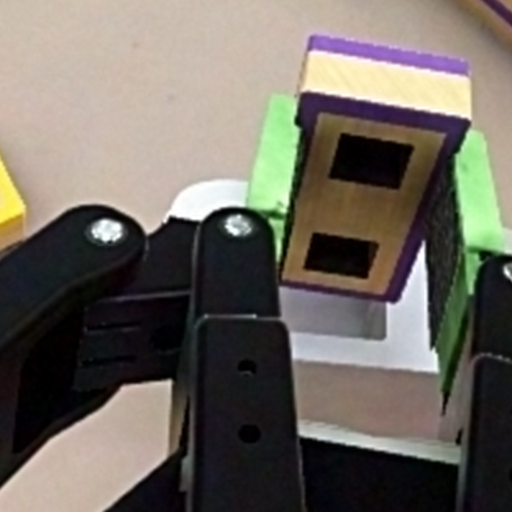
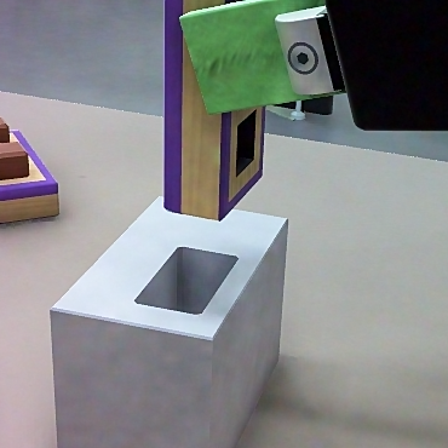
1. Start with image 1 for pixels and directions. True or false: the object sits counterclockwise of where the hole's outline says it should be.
False.
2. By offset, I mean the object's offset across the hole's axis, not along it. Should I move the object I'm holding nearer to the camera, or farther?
I should move it farther.
